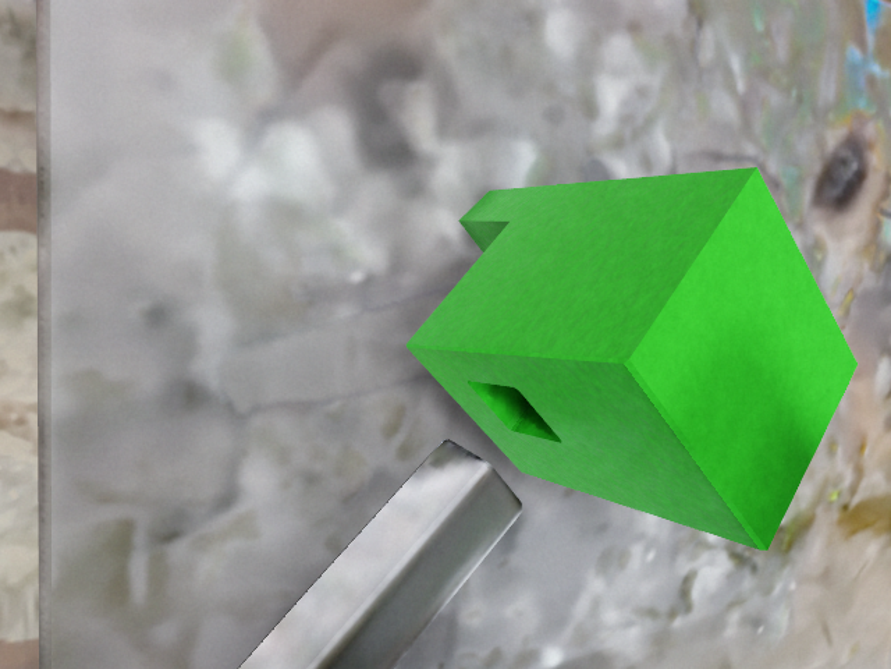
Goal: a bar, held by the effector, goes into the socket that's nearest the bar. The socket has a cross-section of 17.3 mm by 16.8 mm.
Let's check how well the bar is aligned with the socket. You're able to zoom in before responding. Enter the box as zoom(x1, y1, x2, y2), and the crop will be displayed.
zoom(240, 239, 670, 669)
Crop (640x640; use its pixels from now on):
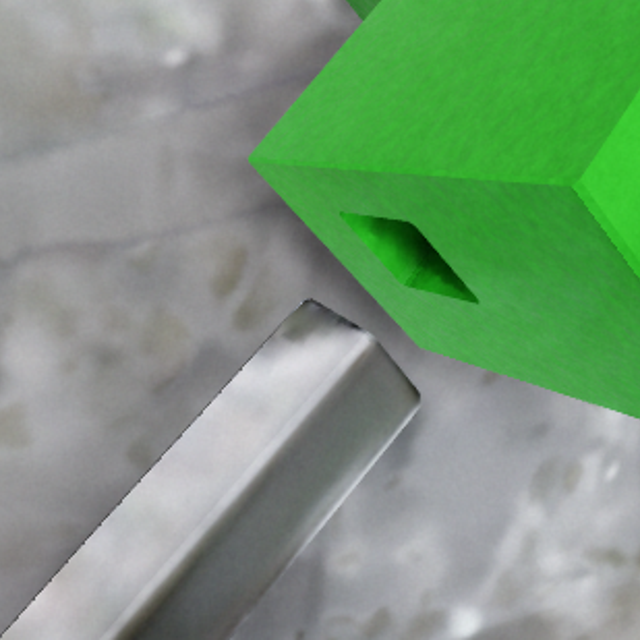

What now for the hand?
Tilt the bar's rear end 5° right and 4° closer to the camera, pivoting on its leading end. Twist it 8° counterclockwise, as seen from its rear end. Shift the bar 0.2 cm left and 0.1 cm farther from the camera. Then guide it straight in.
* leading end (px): (365, 345)
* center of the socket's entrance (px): (407, 256)
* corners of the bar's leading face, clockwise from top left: (305, 291), (373, 332), (429, 402), (359, 356)
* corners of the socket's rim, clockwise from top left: (335, 210), (412, 222), (483, 305), (402, 285)
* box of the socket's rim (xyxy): [335, 210, 483, 305]
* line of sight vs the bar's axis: 81°
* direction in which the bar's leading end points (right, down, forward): [0.67, -0.69, 0.27]
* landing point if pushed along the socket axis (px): (423, 264)
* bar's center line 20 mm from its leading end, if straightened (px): (272, 476)
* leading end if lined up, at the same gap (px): (349, 336)
